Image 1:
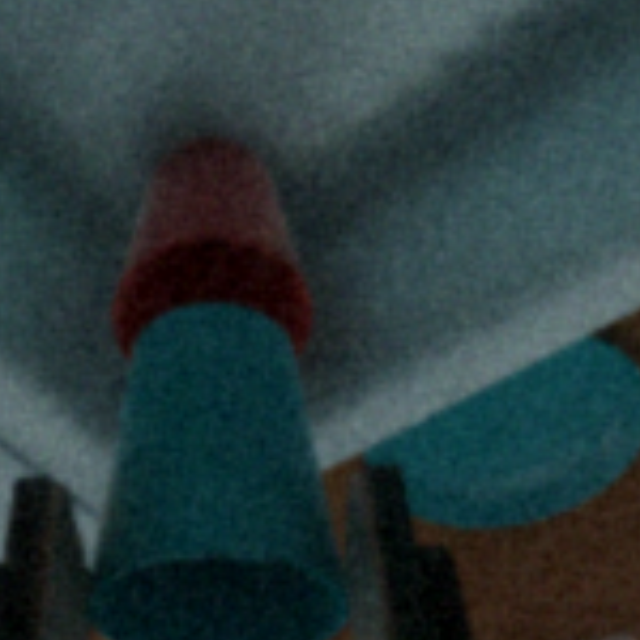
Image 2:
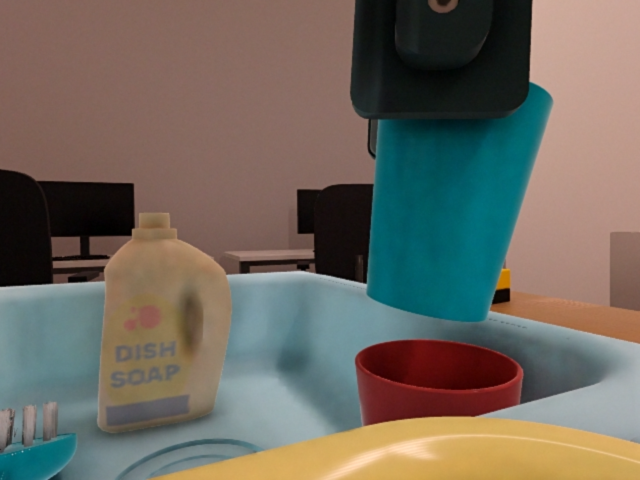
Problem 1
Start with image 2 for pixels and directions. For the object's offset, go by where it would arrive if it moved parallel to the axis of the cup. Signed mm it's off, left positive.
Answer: 2.5 mm
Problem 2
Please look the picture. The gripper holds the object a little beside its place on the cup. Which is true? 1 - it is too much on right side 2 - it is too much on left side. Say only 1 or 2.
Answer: 2
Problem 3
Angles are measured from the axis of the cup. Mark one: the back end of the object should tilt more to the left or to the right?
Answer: left
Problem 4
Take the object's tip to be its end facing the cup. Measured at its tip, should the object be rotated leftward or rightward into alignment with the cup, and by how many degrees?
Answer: Rightward, 10.3°
